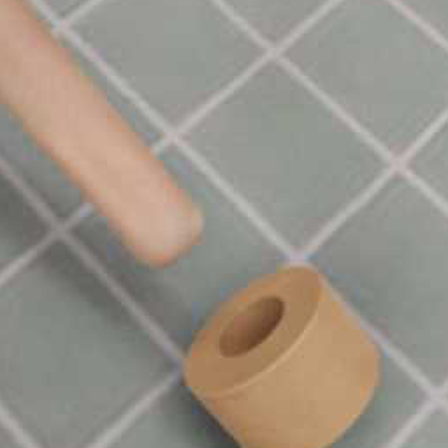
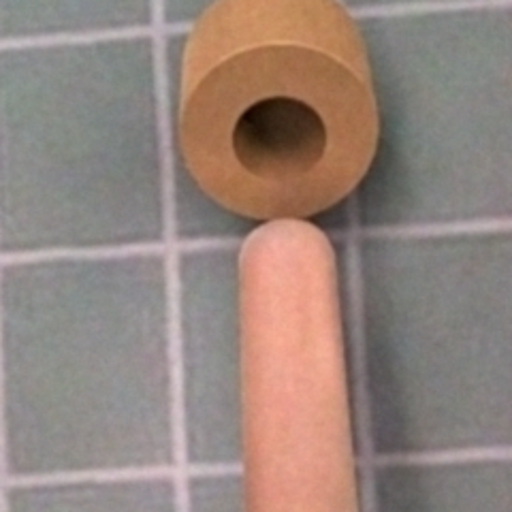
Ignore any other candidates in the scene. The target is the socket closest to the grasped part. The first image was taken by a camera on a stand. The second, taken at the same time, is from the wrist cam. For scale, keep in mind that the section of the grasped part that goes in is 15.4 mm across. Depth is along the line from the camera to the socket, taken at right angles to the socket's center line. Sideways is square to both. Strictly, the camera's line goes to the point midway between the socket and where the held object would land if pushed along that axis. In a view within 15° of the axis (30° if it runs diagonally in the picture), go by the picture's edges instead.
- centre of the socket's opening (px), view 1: (251, 325)
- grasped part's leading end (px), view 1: (181, 249)
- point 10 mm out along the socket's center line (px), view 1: (221, 290)
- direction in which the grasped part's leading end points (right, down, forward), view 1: [0.62, 0.75, 0.22]
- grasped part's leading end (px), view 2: (285, 242)
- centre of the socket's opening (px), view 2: (279, 140)
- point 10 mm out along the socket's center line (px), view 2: (281, 175)
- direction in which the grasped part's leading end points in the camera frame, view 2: [-0.04, -0.86, 0.50]
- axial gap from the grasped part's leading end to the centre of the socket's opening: 20 mm
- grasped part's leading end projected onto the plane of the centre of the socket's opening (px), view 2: (280, 169)
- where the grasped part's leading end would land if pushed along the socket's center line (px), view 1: (240, 318)

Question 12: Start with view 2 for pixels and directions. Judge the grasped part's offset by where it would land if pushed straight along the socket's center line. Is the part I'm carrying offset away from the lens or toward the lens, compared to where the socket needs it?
It's offset away from the lens.

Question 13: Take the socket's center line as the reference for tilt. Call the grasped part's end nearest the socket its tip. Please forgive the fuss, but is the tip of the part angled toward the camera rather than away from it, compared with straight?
Yes

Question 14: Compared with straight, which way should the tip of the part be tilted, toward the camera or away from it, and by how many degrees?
Away from the camera, 6°

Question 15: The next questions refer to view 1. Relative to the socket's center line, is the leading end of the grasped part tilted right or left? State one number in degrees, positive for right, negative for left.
1
